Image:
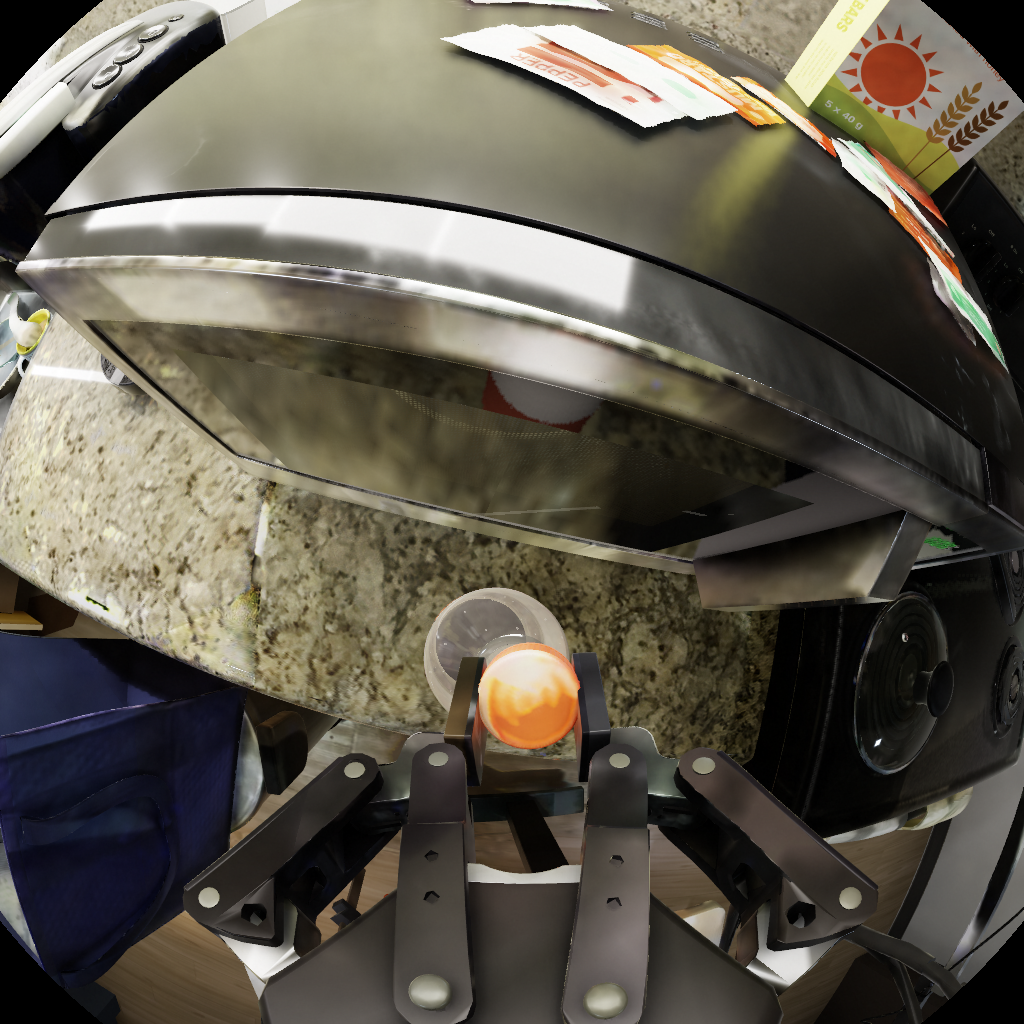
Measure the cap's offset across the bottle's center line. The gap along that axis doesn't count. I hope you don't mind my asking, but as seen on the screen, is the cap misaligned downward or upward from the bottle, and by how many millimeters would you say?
Upward, 0.8 mm
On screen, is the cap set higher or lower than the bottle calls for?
higher
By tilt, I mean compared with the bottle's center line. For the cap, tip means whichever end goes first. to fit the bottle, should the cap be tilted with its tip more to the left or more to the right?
left
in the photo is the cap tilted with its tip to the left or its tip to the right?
right
